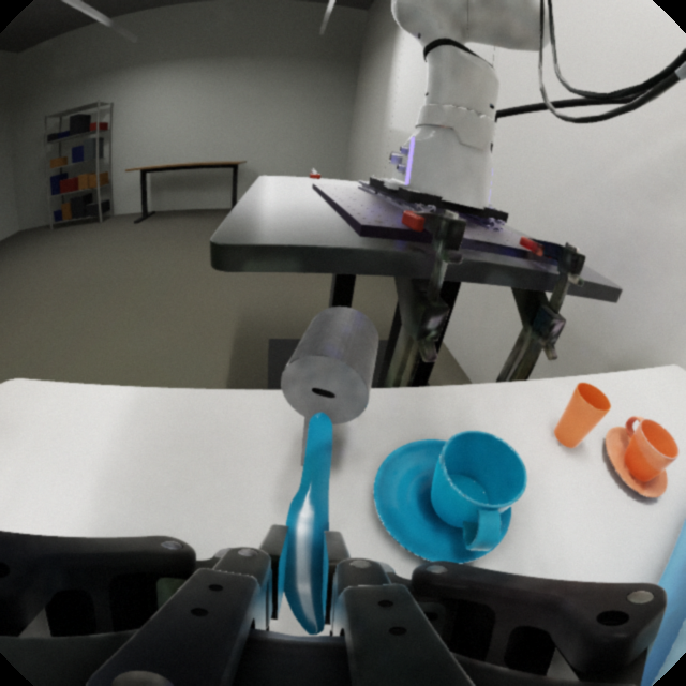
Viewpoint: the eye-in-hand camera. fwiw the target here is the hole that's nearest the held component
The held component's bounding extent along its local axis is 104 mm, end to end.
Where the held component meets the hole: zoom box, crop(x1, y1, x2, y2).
crop(250, 370, 370, 490)
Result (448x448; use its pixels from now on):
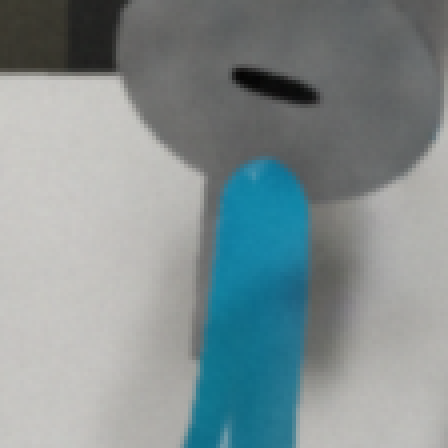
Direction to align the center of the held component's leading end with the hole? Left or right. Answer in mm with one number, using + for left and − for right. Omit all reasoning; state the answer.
3
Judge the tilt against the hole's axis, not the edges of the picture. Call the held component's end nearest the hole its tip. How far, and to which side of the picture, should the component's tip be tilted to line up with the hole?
9° to the right
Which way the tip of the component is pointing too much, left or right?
It points too much to the left.
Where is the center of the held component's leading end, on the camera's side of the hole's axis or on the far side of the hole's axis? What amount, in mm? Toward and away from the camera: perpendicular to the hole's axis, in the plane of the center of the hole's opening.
4 mm to the far side
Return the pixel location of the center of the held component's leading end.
[268, 163]
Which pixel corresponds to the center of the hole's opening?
[275, 86]
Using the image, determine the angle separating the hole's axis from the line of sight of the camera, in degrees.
43
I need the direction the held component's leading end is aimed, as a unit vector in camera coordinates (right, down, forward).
[0.02, -0.54, 0.84]
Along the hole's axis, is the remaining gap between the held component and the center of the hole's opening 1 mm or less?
No
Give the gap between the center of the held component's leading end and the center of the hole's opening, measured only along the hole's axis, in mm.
11
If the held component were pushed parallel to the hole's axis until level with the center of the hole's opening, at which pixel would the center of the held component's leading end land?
[286, 110]
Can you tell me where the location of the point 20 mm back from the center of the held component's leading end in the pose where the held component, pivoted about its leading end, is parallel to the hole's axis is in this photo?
[231, 272]
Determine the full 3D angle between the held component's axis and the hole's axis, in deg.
9
